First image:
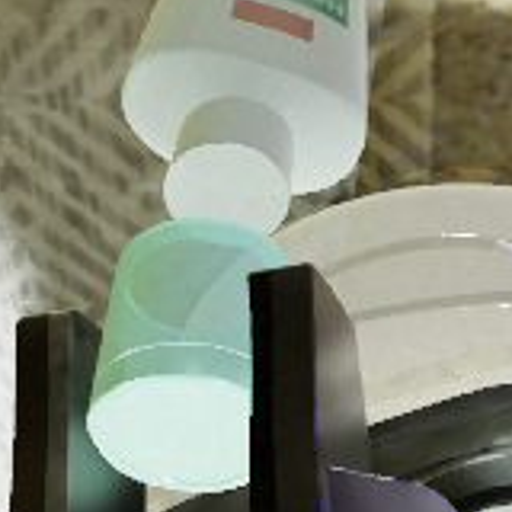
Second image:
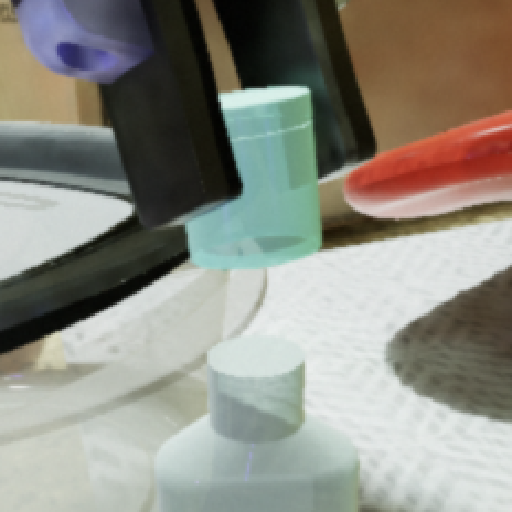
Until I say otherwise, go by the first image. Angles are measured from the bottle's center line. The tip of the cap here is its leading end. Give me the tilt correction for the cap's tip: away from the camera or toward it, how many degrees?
Away from the camera, 7°
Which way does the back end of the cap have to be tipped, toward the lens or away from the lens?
Toward the lens
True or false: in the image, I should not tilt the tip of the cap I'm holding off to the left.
True
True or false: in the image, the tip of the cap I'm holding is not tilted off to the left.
False
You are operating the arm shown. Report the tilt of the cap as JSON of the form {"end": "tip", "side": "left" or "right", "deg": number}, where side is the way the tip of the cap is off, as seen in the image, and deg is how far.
{"end": "tip", "side": "left", "deg": 4}
